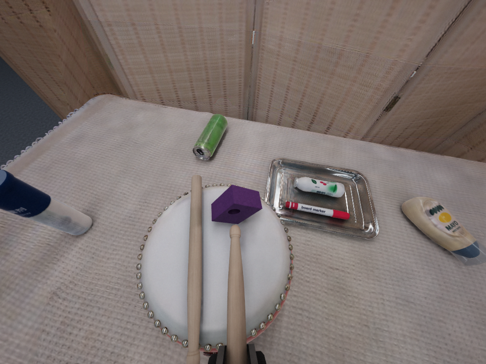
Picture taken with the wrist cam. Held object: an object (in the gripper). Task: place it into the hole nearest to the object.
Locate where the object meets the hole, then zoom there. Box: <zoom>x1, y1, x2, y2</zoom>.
<zoom>170, 190, 270, 290</zoom>
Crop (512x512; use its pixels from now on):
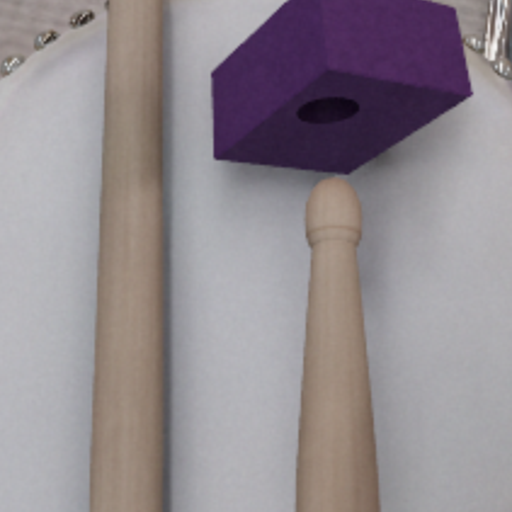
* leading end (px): (333, 179)
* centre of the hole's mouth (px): (327, 110)
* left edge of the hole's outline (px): (296, 114)
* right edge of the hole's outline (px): (359, 107)
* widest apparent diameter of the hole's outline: 63 px
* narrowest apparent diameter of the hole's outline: 25 px
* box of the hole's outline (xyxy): [296, 97, 359, 123]
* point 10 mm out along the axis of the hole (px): (331, 149)
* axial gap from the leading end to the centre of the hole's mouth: 16.7 mm
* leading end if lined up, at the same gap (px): (334, 175)
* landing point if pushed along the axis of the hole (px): (326, 115)
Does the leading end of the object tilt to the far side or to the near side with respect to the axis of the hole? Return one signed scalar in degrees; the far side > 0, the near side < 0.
4
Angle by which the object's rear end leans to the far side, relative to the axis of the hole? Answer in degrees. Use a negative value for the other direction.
-4
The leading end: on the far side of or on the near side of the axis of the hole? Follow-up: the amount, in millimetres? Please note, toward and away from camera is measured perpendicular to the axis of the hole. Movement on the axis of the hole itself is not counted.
2.5 mm to the far side
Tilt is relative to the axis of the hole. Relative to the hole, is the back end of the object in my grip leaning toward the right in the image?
No
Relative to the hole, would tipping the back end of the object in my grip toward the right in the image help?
Yes
